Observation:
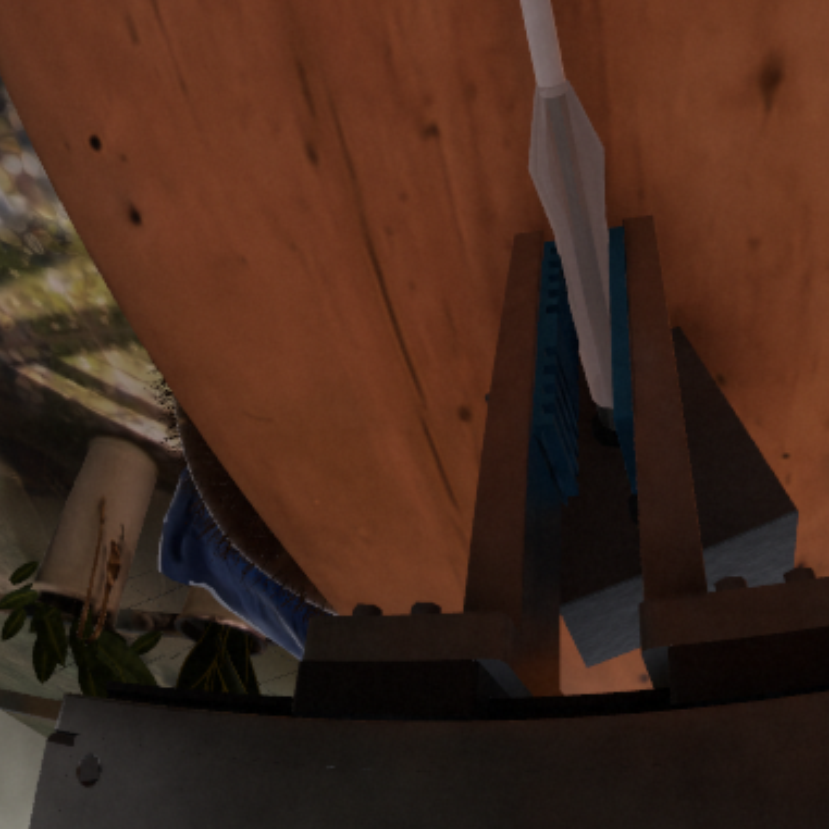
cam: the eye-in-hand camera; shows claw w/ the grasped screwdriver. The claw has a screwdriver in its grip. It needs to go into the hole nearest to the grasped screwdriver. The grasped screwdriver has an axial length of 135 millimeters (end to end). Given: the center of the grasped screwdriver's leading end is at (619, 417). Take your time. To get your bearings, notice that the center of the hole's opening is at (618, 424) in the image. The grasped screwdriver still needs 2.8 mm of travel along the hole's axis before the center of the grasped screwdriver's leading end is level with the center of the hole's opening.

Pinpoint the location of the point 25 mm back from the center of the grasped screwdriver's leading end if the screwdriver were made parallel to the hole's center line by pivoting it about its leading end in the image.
(603, 336)
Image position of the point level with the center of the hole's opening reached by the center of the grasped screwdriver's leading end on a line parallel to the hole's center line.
(621, 425)
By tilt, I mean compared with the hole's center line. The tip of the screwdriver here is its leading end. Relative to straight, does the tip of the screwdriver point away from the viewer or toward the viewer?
toward
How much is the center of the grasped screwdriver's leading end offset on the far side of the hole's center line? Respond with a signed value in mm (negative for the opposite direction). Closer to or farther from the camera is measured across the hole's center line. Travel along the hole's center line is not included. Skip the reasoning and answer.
0
